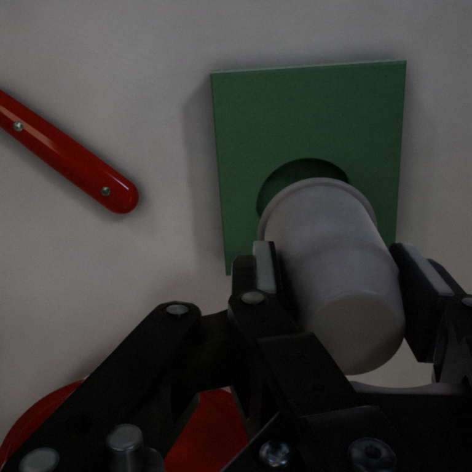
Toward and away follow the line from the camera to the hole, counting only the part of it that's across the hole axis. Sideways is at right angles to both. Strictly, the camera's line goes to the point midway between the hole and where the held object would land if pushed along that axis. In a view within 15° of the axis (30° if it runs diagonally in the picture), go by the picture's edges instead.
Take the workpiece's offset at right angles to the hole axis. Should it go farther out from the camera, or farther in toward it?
Farther out from the camera, 7.4 mm.
